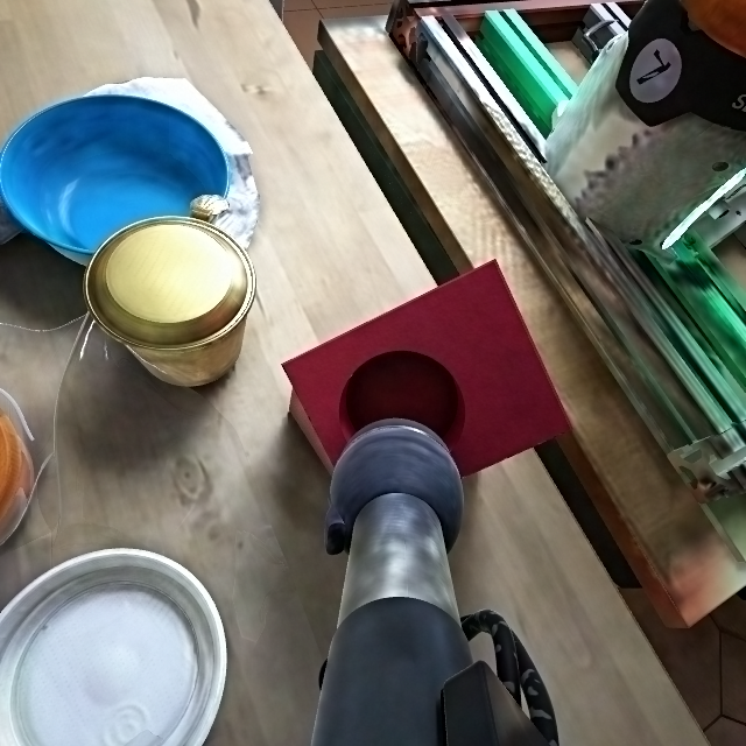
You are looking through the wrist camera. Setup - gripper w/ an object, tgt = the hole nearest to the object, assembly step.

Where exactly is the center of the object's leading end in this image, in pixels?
(396, 473)

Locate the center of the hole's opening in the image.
(401, 413)

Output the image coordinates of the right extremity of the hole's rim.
(465, 414)

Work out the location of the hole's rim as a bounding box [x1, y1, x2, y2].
[338, 350, 465, 472]

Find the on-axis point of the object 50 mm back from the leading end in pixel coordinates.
(396, 542)

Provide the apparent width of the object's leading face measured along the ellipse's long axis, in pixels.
117 px

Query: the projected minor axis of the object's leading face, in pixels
109 px

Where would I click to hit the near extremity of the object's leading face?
(396, 417)

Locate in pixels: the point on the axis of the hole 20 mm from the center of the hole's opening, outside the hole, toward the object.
(401, 425)

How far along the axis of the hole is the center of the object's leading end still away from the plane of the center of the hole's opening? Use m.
Hard to tell from nearly end-on: probably 0.000 to 0.016 m. A look from the side would help.

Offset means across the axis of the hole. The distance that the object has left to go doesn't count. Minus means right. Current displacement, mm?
2 mm

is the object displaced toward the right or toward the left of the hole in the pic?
toward the left

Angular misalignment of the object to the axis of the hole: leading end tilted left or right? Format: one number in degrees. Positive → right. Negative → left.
-1

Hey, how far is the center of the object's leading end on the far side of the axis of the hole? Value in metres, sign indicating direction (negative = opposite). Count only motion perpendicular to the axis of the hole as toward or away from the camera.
0.021

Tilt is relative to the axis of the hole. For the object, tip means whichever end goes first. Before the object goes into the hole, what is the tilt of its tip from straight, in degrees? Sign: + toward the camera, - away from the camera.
+2°

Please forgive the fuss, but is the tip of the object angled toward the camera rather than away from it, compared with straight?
Yes
